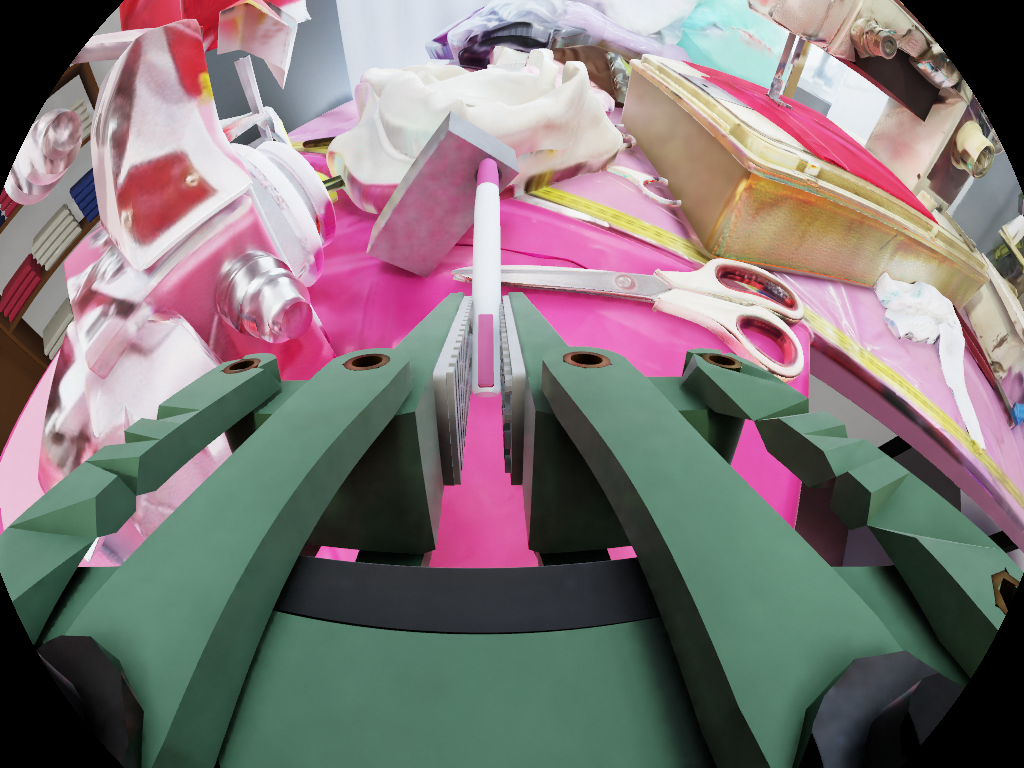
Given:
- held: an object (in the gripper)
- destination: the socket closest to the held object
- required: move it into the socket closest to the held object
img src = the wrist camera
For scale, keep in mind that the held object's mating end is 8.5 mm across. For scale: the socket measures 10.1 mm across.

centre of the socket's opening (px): (488,175)
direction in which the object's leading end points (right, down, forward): [-0.02, -0.96, 0.26]
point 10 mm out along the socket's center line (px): (489,187)
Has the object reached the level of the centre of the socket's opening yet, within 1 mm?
yes
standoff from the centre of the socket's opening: 1 mm
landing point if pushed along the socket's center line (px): (488,161)
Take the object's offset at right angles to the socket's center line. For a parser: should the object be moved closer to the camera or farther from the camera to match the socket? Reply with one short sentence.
It should be moved farther from the camera.
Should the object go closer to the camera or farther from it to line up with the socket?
Farther
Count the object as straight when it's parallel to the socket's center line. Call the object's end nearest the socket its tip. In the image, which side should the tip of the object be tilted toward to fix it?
Left
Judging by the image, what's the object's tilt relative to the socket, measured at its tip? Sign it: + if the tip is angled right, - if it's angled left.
4°
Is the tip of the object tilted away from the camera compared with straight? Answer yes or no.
no
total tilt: 14 degrees
